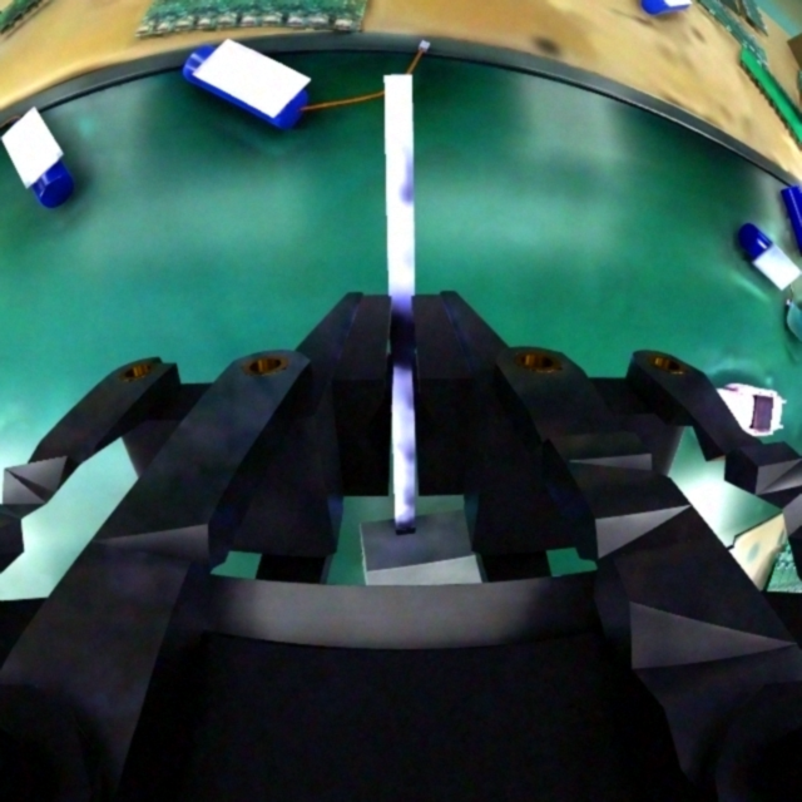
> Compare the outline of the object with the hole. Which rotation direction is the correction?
Counterclockwise
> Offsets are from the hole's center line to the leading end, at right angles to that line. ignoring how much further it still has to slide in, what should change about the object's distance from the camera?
make it closer
